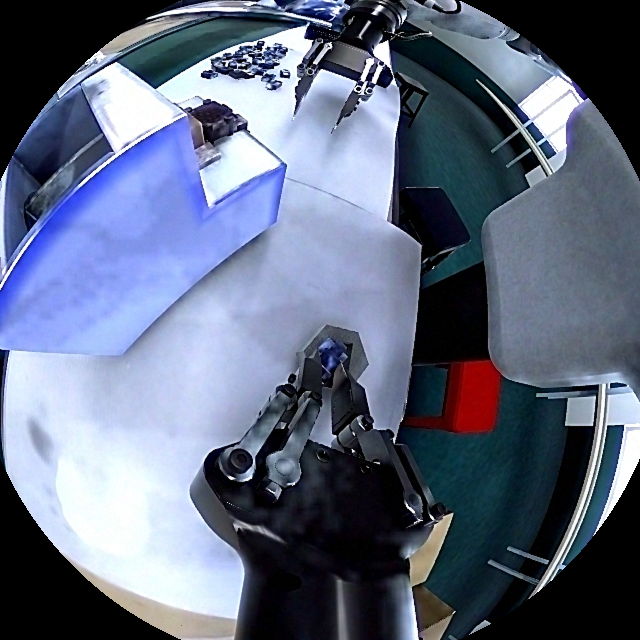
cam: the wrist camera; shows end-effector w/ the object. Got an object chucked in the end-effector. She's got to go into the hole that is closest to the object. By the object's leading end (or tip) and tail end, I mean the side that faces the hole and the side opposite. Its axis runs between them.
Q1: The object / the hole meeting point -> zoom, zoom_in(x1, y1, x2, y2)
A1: zoom_in(260, 300, 380, 420)
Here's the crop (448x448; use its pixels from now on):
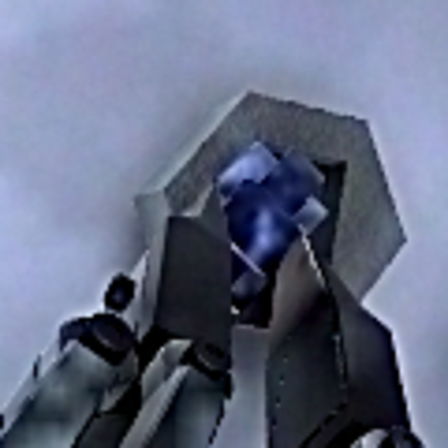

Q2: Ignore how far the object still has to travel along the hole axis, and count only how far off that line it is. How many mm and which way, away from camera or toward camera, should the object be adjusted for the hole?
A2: 12 mm away from the camera.

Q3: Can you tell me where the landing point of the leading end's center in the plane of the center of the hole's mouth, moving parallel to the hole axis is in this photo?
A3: (233, 228)

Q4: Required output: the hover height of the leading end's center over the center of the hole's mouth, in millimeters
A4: 0 mm

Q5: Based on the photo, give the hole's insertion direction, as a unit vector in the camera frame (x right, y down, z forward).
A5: [-0.31, 0.19, 0.93]

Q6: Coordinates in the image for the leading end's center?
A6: (234, 228)

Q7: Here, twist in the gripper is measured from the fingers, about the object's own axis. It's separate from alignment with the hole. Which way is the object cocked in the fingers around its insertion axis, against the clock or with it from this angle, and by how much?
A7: With the clock, 17.1°

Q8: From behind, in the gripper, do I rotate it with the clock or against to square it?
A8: against

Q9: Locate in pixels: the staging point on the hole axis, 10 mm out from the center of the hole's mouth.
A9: (312, 214)

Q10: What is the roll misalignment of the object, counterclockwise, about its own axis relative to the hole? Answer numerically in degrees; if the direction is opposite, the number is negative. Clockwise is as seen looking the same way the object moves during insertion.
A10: -32.8

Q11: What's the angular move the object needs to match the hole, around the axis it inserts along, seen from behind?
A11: 32.8 degrees counterclockwise

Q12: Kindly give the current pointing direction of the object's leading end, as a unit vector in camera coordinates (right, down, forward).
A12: [-0.32, 0.20, 0.93]

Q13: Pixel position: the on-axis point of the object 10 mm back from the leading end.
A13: (252, 226)

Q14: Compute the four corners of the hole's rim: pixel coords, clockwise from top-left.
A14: (257, 140), (347, 162), (326, 292), (233, 275)

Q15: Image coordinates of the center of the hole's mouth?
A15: (292, 217)
